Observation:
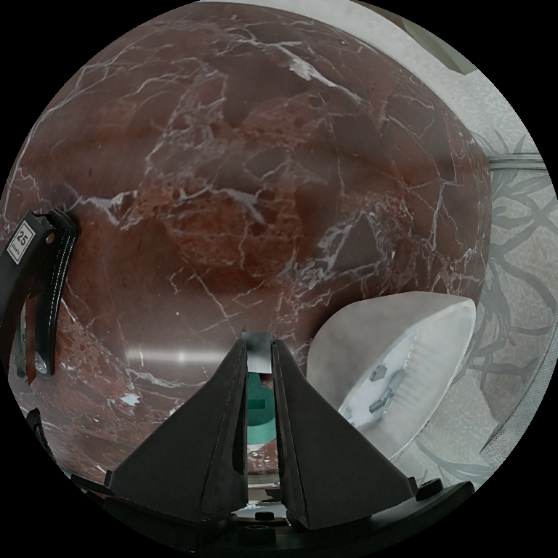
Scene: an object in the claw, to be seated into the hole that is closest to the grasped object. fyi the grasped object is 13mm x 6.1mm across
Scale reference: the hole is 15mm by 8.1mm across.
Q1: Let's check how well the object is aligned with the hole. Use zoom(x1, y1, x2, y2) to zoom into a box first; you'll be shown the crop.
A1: zoom(180, 290, 330, 440)
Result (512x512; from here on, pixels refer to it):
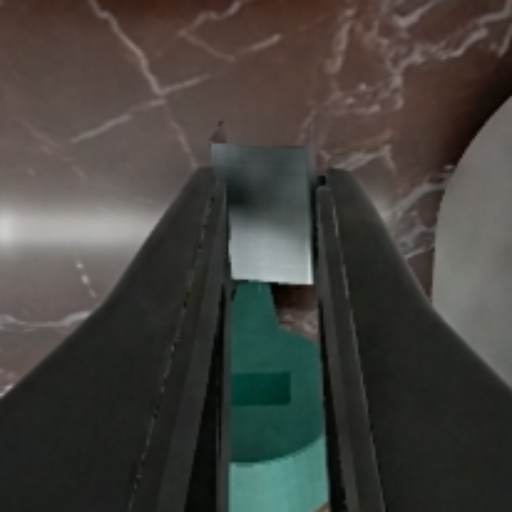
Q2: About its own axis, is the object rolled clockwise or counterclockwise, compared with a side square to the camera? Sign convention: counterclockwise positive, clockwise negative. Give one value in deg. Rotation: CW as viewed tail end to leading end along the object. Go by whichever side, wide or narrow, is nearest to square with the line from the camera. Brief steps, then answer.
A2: Across its leading end, its midline runs from [230, 264] to [318, 271]
Square to the camera, that would run from [229, 271] to [318, 264]
So it's rolled about 14° clockwise
So: -14
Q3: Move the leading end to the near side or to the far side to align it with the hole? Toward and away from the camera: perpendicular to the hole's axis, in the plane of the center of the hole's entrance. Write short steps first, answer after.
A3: Leading end at [273, 268], hole at [248, 389]
Gap along the axis ≈ 34.1 mm
Pushed straight in, it lands at [290, 406]
Its miss has a component of 22.4 px to the near side
Scale that way ≈ 4.13 px/mm
Offset = 22.4 / 4.13 = 5.4 mm
So: far side
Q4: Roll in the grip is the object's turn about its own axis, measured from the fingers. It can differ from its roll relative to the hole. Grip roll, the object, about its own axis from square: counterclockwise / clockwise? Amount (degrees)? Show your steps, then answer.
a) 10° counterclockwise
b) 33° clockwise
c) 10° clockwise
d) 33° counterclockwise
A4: Across its leading end, its midline runs from [230, 264] to [318, 271]
Square in the fingers, that would run from [229, 269] to [318, 266]
So it's rolled about 10° clockwise
So: c
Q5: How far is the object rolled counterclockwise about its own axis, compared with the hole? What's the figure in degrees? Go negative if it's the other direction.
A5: -10
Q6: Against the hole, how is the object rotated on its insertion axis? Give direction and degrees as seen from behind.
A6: Clockwise 10°
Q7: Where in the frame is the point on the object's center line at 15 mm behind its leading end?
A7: [266, 185]
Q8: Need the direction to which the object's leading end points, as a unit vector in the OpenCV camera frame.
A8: [0.02, 0.96, 0.26]
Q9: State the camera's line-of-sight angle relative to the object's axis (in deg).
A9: 49
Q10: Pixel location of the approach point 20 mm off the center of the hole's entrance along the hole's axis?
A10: [235, 315]
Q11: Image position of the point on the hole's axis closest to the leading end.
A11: [225, 250]
